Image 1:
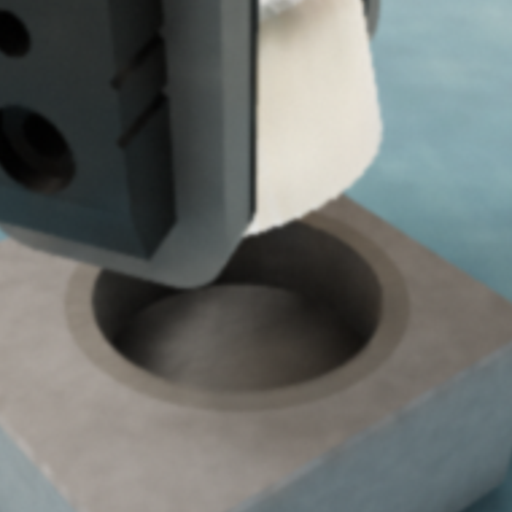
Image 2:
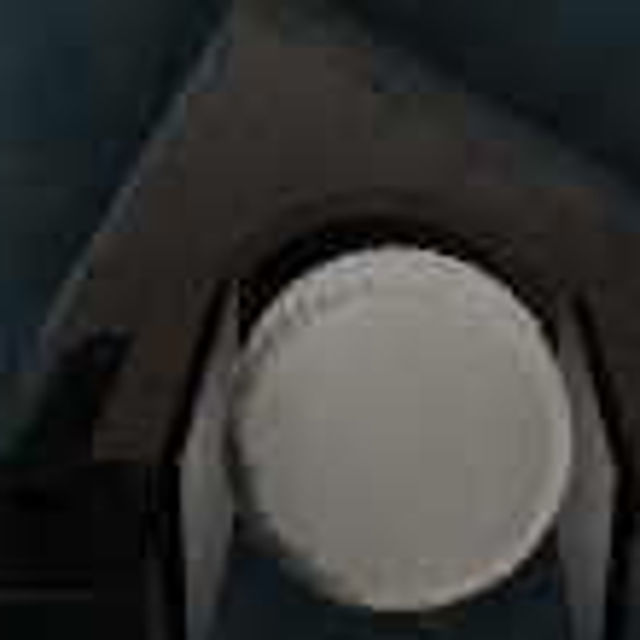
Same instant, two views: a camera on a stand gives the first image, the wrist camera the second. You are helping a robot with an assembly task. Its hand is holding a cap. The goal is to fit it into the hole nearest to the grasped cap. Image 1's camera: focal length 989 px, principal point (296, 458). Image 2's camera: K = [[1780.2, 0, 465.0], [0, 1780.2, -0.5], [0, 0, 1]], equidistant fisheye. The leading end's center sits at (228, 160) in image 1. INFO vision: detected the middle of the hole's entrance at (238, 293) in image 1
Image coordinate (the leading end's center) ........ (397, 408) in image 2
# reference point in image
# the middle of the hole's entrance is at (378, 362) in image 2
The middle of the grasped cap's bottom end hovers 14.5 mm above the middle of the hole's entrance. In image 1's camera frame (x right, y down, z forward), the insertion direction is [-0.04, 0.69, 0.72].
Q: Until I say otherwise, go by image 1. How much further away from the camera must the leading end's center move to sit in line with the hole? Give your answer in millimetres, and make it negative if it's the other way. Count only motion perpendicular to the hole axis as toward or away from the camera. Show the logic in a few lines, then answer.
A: Image 1: leading end at (228, 160), hole at (238, 293)
Image 2: leading end at (397, 408), hole at (378, 362)
Let g be the gap along the axis, d the offset away from image 1's camera, and s the offset to the right in image 1
s ≈ -0.9 mm
In image 1 it looks 12.7 mm out along the axis: 0.8 g + 0.6 d = 12.7
In image 2 it looks 1.4 mm across the axis (right is positive): 0.95 d + 0.3 s = 1.4
Solving: g = 14.6 mm, d = 1.8 mm
Answer: -1.8
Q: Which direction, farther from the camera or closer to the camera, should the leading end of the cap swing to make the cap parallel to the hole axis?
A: farther
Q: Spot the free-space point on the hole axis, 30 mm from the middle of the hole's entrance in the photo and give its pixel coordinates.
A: (237, 3)
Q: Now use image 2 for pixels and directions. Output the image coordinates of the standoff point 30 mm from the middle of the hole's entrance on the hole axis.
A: (387, 500)
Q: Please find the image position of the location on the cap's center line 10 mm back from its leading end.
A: (397, 430)
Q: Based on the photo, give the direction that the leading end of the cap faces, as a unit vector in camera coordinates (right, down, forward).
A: [-0.04, 0.03, 1.00]
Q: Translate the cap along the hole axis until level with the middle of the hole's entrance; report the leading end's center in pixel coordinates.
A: (392, 348)
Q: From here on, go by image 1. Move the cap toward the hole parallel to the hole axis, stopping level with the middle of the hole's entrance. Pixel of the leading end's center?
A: (230, 282)
